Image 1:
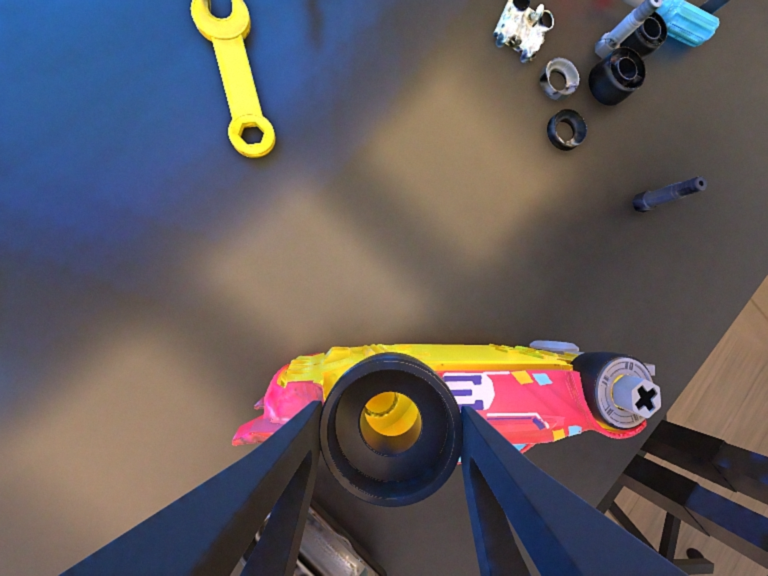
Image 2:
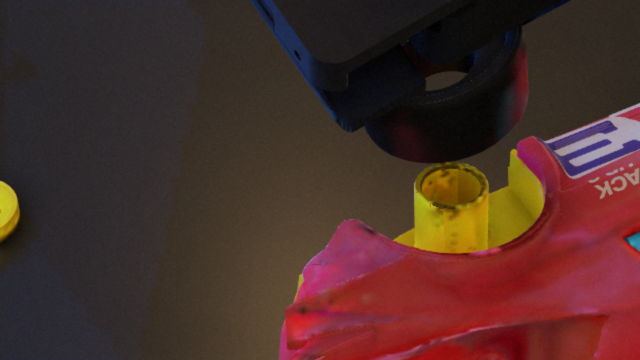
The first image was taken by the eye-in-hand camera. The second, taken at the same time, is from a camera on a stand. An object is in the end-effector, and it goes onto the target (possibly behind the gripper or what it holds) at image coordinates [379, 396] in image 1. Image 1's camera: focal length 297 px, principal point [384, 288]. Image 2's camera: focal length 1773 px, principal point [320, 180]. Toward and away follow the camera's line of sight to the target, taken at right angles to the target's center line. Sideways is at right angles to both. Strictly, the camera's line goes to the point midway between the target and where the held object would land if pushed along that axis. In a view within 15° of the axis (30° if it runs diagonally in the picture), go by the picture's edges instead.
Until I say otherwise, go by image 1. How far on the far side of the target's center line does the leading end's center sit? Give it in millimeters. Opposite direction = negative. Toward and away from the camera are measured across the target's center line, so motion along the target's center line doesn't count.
-2.7
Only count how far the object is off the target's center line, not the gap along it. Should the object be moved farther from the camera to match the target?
Yes
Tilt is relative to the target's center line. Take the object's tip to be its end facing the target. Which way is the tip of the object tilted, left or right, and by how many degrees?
Right, 11 degrees
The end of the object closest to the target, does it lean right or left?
It leans right.
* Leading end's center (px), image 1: [391, 407]
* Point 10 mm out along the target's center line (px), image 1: [382, 403]
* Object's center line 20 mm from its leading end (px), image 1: [390, 429]
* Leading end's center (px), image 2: [445, 101]
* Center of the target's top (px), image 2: [451, 184]
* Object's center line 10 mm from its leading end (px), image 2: [438, 74]
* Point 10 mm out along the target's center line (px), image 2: [451, 156]
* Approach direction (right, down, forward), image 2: [0.05, 0.76, 0.65]
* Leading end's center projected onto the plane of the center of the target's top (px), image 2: [445, 178]
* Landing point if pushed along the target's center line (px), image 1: [379, 389]
